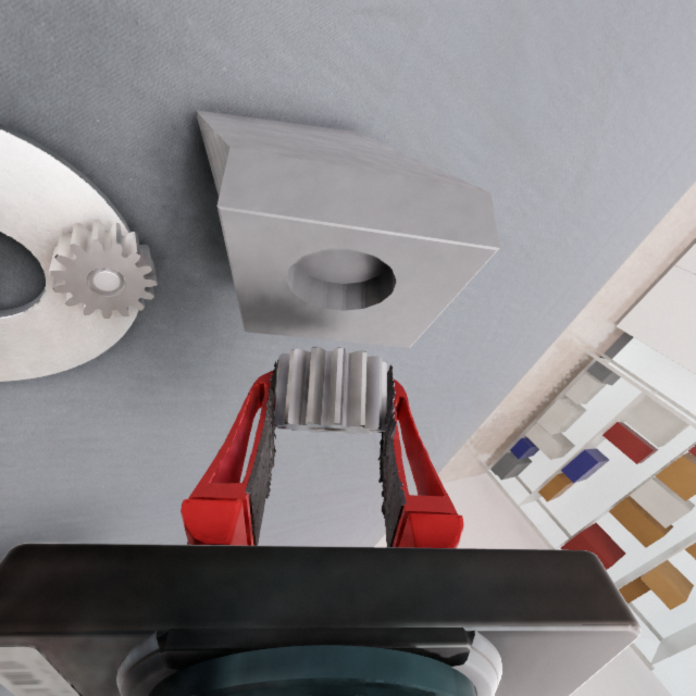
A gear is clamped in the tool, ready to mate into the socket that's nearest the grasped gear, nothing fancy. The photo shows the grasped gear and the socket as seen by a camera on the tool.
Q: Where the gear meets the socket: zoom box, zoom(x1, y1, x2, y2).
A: zoom(180, 140, 480, 440)
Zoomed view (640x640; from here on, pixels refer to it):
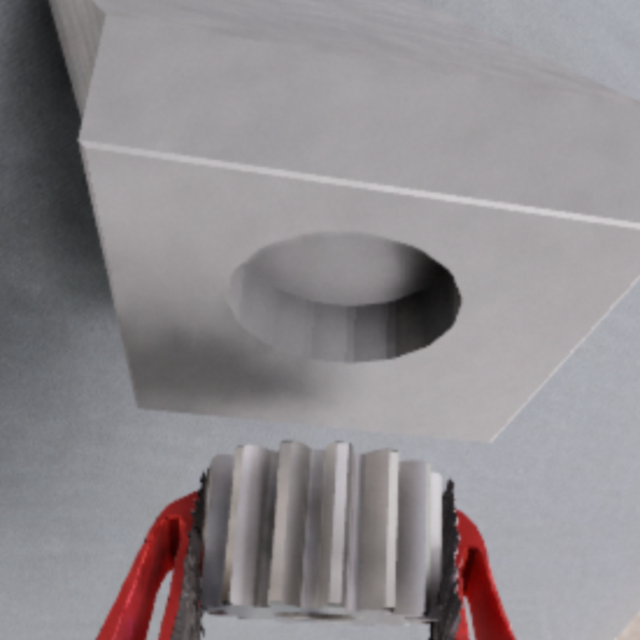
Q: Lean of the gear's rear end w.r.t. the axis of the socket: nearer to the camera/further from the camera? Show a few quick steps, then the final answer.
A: If it were straight, the gear would be seen about 70° from end-on
It's seen about 75° from end-on
Its rear end leans 75 - 70 = 5° further from the camera, so its leading end points nearer to the camera
Final answer: further
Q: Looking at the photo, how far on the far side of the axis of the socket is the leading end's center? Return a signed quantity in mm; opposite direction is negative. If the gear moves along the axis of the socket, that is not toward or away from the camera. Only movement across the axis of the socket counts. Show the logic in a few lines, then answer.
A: Leading end at (325, 474), socket at (344, 306)
Gap along the axis ≈ 34.7 mm
Pushed straight in, it lands at (332, 313)
Its miss has a component of 6.9 px further from the camera
Scale that way ≈ 2.75 px/mm
Offset = 6.9 / 2.75 = 2.5 mm
Final answer: 2.5
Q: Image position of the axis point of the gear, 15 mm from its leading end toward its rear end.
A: (320, 556)
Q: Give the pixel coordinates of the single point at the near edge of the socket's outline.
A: (348, 231)
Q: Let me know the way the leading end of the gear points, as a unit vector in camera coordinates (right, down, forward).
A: [0.04, -0.95, 0.30]
